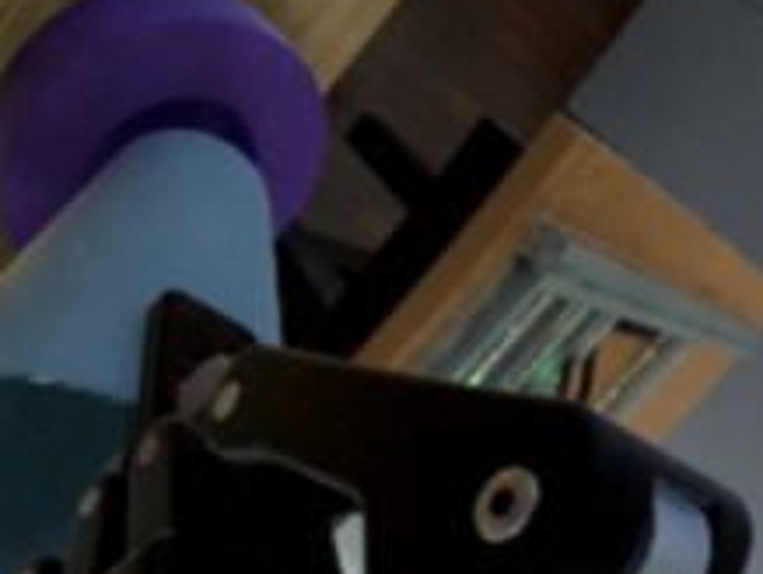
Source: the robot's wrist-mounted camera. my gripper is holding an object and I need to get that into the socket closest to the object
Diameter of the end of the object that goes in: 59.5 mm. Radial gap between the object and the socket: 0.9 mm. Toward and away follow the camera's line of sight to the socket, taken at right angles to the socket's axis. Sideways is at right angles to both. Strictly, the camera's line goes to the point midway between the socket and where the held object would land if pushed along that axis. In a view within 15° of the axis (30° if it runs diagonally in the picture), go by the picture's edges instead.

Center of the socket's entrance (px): [172, 177]
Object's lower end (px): [186, 201]
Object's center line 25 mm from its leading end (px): [170, 245]
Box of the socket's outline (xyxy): [81, 97, 257, 248]
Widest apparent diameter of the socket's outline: 185 px
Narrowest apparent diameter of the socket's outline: 139 px
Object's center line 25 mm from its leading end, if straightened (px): [215, 252]
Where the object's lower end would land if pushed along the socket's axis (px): [172, 176]
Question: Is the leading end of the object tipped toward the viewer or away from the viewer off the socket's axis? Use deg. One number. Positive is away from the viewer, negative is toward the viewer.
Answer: 20
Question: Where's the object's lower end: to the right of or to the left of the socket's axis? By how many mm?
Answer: 0.2 mm right
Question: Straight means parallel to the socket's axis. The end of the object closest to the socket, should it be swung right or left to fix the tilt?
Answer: It should be swung left.
